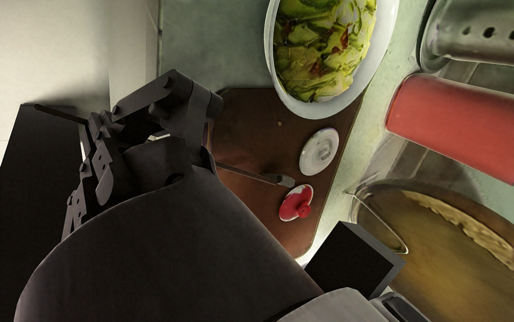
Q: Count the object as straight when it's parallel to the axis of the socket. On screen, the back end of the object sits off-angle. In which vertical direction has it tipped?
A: Down
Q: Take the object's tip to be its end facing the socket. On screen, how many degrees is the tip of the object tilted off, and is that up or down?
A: 2°, up
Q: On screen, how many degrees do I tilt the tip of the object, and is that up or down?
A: 2°, down
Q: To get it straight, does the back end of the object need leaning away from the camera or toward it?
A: Away from the camera
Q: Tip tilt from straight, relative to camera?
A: 3° away from the camera.
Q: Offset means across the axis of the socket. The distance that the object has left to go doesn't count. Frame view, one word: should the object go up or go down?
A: up
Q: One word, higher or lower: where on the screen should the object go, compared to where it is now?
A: higher
